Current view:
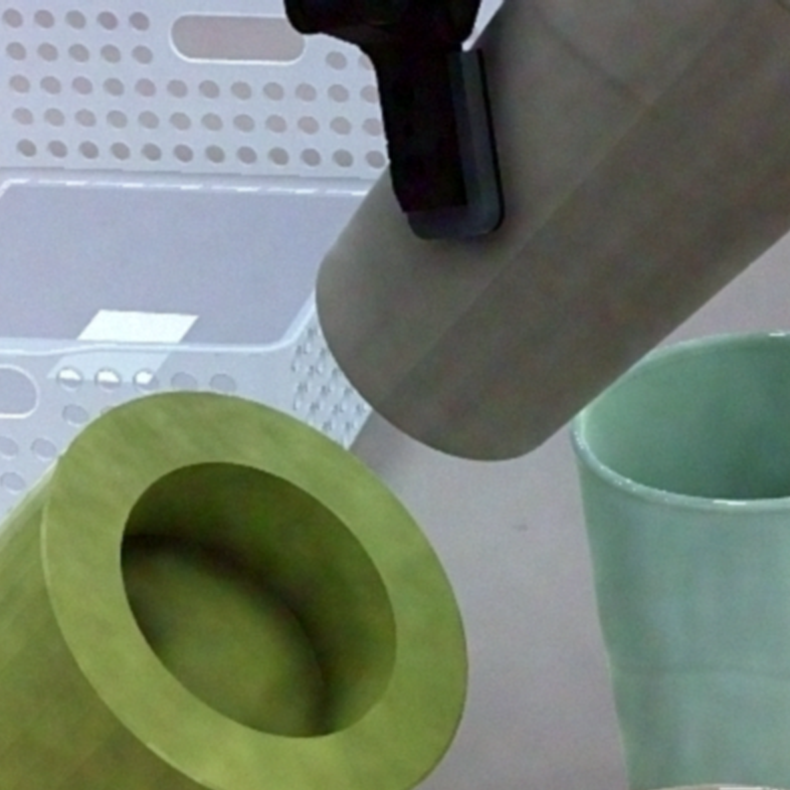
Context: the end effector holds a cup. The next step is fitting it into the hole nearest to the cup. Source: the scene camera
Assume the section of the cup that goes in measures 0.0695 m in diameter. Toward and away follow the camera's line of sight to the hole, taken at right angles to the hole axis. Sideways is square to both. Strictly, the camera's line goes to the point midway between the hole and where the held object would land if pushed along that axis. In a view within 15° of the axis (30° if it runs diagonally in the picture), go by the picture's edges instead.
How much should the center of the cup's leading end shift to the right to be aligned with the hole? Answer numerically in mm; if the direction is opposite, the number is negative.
+12.0
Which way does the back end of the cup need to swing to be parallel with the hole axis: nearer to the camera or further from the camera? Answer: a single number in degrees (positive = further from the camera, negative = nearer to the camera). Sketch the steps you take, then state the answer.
If it were straight, the cup would be seen about 48° from end-on
It's seen about 50° from end-on
Its back end leans 50 - 48 = 2° further from the camera, so its leading end points nearer to the camera
Answer: -2
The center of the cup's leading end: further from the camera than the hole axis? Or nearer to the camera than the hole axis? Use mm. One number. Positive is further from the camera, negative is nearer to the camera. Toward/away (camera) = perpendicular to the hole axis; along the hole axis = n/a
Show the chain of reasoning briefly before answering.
Leading end at [437, 343], hole at [261, 597]
Gap along the axis ≈ 94.7 mm
Pushed straight in, it lands at [232, 554]
Its miss has a component of 11.2 px further from the camera
Scale that way ≈ 3.04 px/mm
Offset = 11.2 / 3.04 = 3.7 mm
Answer: +3.7
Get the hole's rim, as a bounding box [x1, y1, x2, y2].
[120, 462, 396, 737]
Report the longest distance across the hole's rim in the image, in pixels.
315 px
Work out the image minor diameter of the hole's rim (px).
228 px
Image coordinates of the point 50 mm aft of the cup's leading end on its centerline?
[557, 212]
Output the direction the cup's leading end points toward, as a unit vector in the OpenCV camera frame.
[-0.52, 0.55, 0.66]
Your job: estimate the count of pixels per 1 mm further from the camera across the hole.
3.0
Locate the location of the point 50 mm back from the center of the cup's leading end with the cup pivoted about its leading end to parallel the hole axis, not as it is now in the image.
[557, 220]
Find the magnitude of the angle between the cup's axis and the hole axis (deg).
3°
